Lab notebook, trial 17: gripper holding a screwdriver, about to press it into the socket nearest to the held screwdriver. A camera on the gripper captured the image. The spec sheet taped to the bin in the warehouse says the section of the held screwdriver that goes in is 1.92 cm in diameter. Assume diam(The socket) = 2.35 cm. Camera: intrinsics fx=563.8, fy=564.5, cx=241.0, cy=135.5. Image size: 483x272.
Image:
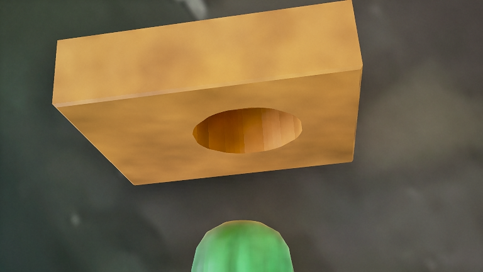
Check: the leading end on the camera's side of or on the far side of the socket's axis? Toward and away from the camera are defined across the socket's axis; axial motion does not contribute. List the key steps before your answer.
Leading end at [242, 223], socket at [247, 132]
Gap along the axis ≈ 21.0 mm
Pushed straight in, it lands at [236, 125]
Its miss has a component of 7.3 px towards the camera
Scale that way ≈ 1.94 px/mm
Offset = 7.3 / 1.94 = 3.8 mm
Answer: camera's side
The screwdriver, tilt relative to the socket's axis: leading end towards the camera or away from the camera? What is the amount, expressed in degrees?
2° towards
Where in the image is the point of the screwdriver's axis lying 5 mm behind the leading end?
[242, 248]
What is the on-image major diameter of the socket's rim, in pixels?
110
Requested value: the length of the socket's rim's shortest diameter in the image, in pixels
45
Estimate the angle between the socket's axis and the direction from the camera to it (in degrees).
66
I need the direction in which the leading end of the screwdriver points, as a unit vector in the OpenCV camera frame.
[0.00, -0.93, 0.37]
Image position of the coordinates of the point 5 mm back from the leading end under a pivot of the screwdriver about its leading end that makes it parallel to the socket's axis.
[244, 248]
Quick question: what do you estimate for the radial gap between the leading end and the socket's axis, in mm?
4.4
